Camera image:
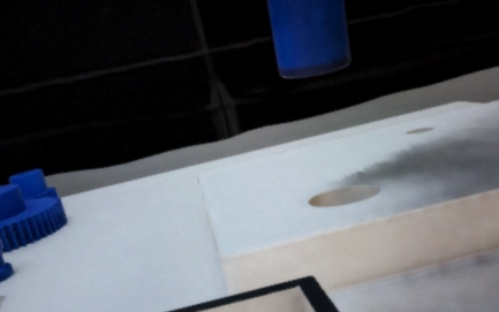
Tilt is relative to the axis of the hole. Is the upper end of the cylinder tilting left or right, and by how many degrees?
Right, 2 degrees

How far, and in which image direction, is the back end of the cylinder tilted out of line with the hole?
2° to the right

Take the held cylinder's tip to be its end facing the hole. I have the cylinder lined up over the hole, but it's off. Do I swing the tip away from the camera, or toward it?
Toward the camera.

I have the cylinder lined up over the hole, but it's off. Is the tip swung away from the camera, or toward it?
Away from the camera.

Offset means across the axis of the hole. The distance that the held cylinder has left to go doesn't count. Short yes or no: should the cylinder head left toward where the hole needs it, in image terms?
No

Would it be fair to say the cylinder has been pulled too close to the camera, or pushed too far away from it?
pushed
